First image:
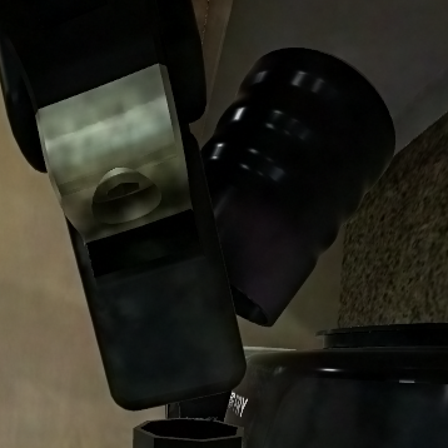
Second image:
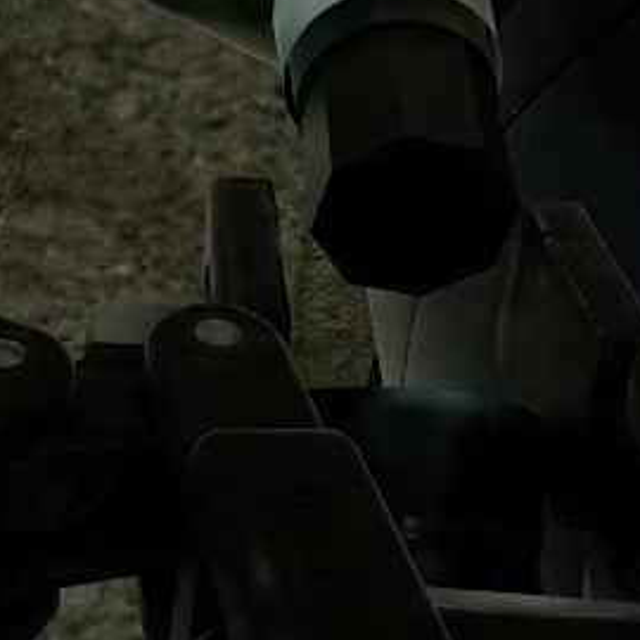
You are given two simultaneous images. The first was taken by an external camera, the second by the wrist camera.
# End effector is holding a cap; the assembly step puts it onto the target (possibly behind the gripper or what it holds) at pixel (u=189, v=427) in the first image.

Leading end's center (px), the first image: (208,285)
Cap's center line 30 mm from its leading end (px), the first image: (300,145)
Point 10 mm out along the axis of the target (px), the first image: (190,384)
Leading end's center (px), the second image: (394,417)
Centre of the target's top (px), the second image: (413,220)
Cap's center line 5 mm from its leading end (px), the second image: (393,462)
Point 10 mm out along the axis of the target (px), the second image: (422,272)
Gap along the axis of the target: 30.9 mm
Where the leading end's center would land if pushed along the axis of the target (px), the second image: (372,237)
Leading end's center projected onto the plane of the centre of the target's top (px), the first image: (203,432)
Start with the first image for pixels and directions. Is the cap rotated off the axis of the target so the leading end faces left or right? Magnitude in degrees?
Left, 33 degrees
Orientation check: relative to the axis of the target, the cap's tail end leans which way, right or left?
Right
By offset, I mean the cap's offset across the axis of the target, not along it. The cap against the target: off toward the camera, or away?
toward the camera
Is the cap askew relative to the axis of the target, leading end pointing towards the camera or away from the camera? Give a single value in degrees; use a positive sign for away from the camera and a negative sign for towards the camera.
1
